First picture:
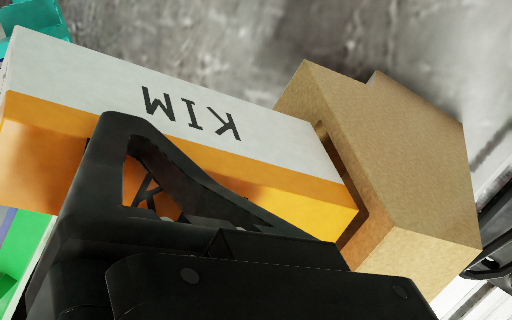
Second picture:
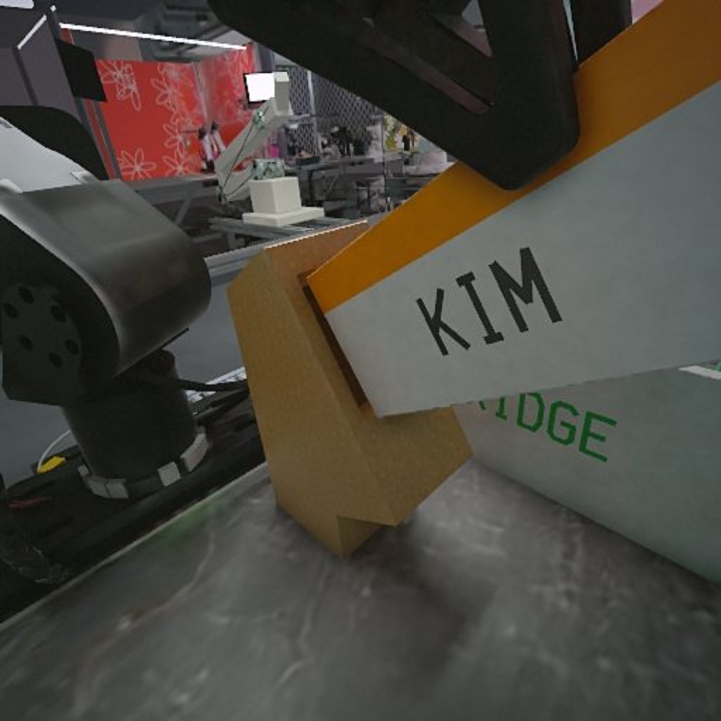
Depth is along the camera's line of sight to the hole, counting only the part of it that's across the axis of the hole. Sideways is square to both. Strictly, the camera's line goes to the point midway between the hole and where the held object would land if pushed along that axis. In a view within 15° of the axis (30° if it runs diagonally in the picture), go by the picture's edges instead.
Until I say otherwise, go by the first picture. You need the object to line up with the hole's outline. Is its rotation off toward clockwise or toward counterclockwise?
It's off toward counterclockwise.

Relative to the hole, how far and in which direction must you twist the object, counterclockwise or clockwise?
Twist it 2.3° clockwise.

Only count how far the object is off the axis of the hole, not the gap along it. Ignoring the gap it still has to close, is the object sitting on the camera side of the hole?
No
